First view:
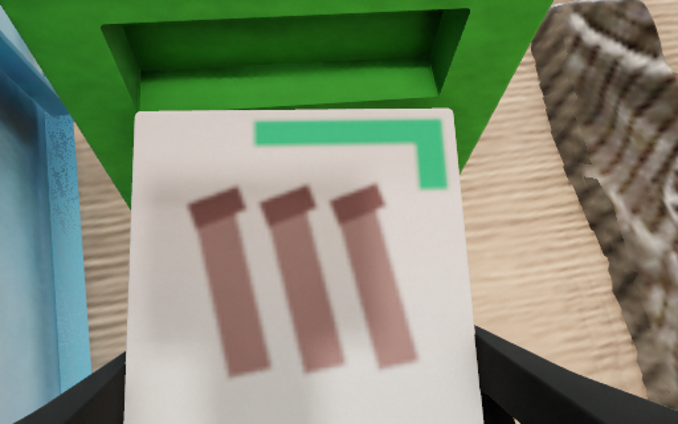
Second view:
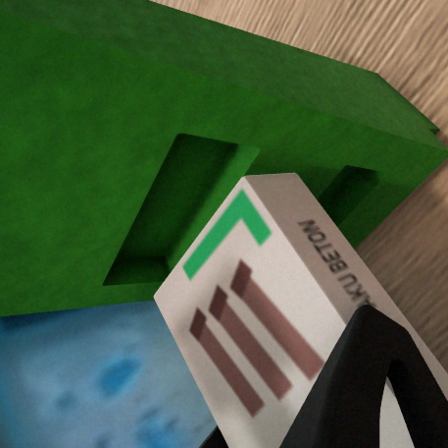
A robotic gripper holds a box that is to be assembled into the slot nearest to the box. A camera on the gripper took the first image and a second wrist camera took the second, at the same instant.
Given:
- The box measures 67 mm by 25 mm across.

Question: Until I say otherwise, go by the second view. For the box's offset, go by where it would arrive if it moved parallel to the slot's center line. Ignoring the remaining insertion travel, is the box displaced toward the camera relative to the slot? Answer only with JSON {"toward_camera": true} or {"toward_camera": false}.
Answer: {"toward_camera": false}

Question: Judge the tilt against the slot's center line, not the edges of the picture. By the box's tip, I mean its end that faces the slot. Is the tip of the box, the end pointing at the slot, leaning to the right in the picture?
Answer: No

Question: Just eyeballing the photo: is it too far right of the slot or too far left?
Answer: It's too far right.

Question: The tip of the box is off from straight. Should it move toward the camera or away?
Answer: away

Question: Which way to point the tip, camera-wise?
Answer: Away from the camera.

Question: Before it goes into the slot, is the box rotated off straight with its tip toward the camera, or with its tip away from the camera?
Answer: It's rotated with its tip toward the camera.
